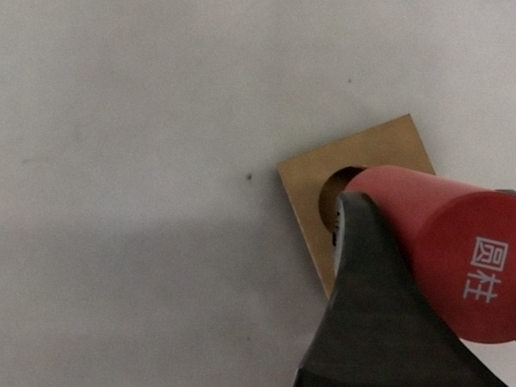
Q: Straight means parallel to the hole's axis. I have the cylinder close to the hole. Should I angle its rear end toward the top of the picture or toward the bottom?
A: Top
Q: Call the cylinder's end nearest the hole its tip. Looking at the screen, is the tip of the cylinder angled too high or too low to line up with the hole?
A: Too high
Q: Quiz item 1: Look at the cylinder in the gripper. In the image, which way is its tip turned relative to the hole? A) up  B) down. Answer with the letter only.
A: A
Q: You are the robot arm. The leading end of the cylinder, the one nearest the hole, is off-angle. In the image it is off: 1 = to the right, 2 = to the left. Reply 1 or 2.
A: 2
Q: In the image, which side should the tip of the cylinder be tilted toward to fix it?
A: Right
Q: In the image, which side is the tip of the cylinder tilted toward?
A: Left
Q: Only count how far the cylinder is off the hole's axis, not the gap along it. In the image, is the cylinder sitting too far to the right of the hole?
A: Yes
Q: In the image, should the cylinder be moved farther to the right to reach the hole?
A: No
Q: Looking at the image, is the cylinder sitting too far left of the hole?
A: No
